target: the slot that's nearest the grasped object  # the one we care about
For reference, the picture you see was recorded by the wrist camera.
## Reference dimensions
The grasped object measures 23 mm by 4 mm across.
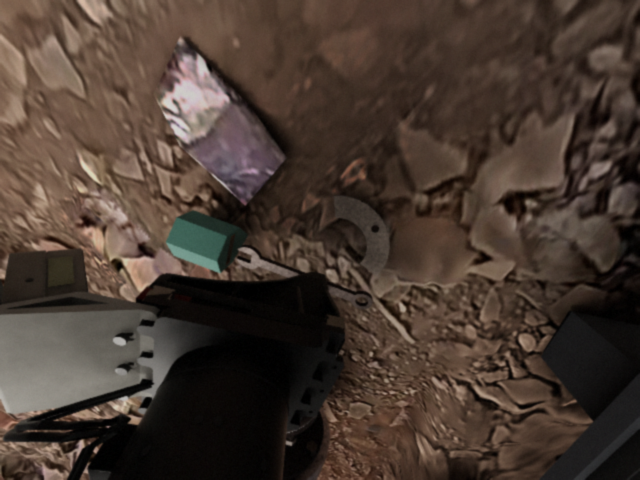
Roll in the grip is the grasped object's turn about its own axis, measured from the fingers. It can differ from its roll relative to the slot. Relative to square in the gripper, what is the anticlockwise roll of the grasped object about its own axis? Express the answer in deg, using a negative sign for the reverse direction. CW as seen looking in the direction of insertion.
10

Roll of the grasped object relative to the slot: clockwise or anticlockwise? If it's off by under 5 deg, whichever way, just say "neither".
anticlockwise
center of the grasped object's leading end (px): (237, 252)
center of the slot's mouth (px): (230, 250)
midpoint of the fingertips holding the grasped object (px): (307, 278)
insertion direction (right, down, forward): [-0.94, -0.35, 0.03]
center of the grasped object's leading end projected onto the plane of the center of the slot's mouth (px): (231, 250)
